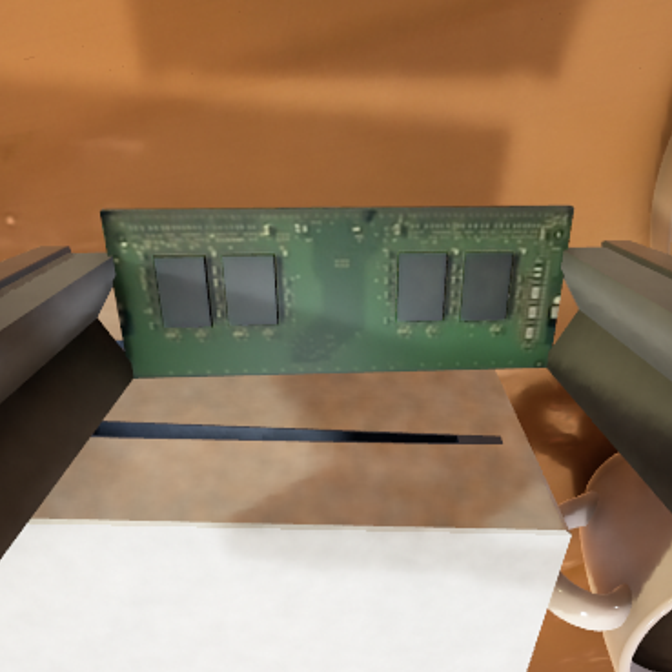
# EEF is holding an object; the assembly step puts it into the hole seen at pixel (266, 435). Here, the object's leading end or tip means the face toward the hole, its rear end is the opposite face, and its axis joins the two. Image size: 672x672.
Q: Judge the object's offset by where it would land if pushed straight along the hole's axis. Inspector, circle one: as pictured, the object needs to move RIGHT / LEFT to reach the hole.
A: Left

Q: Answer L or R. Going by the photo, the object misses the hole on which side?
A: R

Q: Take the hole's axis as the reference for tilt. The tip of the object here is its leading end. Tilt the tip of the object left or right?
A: Left

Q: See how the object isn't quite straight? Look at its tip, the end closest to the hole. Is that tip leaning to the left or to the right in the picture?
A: Right

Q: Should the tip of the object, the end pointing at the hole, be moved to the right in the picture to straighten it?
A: No

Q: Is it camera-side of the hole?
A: Yes.
